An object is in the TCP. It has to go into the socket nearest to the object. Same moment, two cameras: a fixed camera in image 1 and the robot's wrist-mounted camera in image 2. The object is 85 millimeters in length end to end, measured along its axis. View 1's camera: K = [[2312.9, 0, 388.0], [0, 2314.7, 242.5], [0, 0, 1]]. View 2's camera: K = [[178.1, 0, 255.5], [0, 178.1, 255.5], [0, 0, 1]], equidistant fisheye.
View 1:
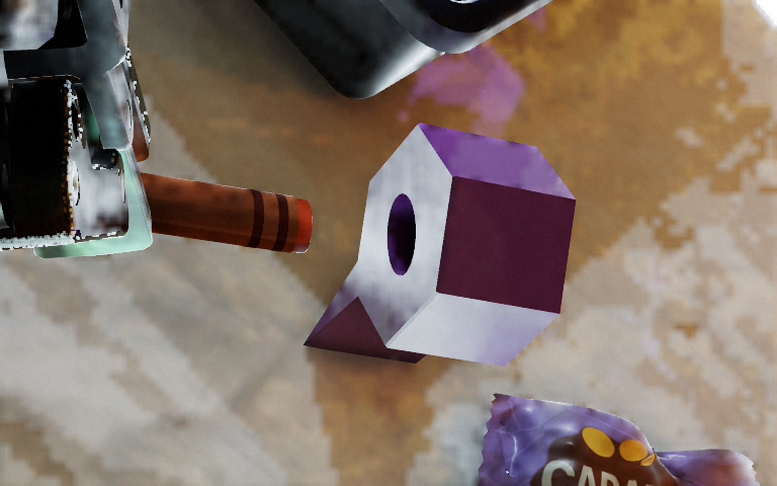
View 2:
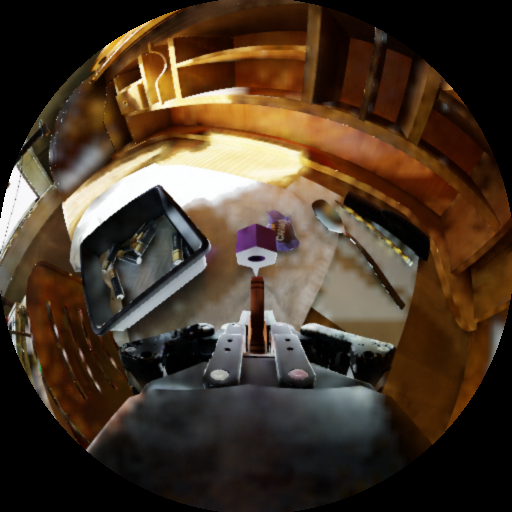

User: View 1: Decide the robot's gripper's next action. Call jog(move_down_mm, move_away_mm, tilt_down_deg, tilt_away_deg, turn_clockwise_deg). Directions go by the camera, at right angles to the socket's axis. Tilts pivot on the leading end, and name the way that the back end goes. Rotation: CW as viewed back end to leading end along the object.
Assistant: jog(-1.8, -2.1, -1, -4, 0)
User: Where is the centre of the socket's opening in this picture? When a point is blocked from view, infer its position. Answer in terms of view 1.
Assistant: [401, 234]
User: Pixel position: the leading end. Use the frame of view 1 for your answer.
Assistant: [306, 226]
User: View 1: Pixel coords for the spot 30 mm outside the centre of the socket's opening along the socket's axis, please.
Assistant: [259, 208]
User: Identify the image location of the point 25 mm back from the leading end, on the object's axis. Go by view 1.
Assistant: [181, 207]
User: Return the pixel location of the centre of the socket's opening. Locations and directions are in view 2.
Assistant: [256, 258]
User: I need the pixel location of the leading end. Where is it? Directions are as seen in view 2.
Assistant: [257, 277]
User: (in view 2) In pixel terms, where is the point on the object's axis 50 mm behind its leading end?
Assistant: [257, 330]
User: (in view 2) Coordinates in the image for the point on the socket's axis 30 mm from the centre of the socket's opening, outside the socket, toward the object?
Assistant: [257, 287]
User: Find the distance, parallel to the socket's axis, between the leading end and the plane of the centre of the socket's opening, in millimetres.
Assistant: 18.9 mm
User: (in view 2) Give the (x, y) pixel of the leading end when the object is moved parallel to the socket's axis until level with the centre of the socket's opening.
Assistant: [256, 260]
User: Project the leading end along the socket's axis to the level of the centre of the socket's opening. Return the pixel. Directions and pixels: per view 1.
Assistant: [395, 242]
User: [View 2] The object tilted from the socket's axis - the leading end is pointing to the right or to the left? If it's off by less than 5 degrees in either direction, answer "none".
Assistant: none
